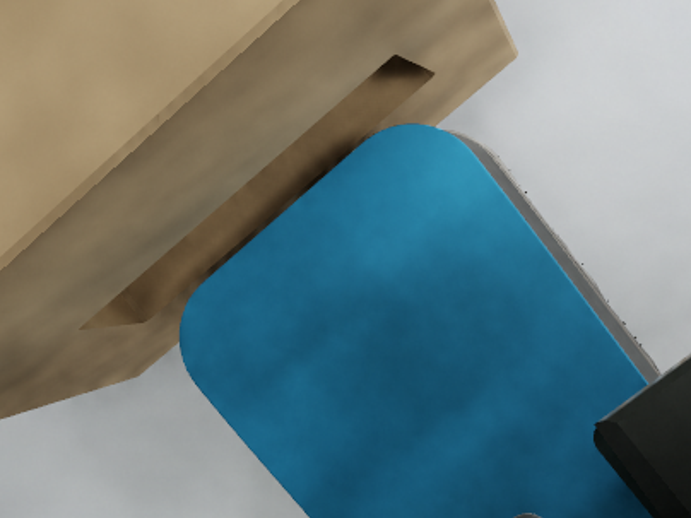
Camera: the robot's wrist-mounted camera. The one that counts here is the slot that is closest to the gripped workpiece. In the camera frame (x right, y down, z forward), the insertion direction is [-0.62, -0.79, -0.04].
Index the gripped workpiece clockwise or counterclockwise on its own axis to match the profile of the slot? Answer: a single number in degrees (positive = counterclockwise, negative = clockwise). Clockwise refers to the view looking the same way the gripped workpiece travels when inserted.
-1
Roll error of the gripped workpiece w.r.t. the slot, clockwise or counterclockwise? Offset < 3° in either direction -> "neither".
neither
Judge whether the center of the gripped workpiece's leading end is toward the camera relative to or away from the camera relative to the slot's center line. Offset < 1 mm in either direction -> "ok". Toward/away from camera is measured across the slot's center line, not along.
Away
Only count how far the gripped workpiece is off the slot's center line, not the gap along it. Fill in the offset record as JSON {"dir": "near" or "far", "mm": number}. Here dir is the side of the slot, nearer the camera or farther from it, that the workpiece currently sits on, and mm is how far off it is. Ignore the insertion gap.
{"dir": "far", "mm": 7.4}
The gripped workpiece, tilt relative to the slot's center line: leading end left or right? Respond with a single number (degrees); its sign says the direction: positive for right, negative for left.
0
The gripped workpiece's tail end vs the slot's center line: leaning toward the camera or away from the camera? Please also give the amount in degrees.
Toward, 1°
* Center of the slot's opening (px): (260, 200)
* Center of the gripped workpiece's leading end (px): (298, 210)
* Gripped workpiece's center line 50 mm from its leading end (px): (522, 492)
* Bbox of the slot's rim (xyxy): [85, 55, 435, 329]
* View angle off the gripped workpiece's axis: 78°
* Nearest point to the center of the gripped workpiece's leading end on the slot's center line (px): (272, 215)
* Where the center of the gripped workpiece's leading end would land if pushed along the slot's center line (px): (287, 196)
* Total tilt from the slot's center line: 1°
